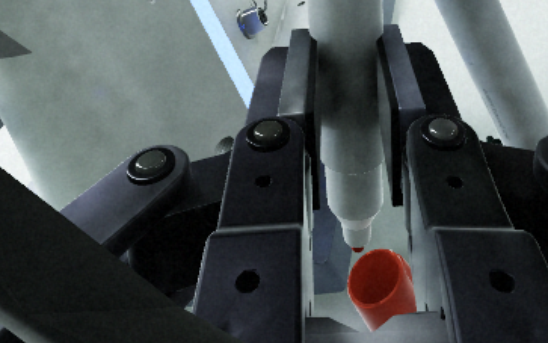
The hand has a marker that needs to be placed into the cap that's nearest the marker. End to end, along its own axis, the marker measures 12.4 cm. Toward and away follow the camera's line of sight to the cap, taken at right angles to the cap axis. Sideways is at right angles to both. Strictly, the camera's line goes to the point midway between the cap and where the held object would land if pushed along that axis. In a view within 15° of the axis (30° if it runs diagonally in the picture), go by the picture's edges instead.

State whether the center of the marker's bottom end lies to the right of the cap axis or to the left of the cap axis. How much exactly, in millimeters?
0 mm
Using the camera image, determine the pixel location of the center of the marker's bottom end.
(357, 250)
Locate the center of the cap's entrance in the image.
(374, 276)
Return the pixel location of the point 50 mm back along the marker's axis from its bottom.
(348, 81)
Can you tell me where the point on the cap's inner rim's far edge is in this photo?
(363, 258)
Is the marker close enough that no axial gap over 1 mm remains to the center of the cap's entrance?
no
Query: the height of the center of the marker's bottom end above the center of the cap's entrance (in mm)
10 mm
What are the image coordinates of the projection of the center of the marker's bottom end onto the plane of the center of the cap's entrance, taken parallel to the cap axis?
(374, 276)
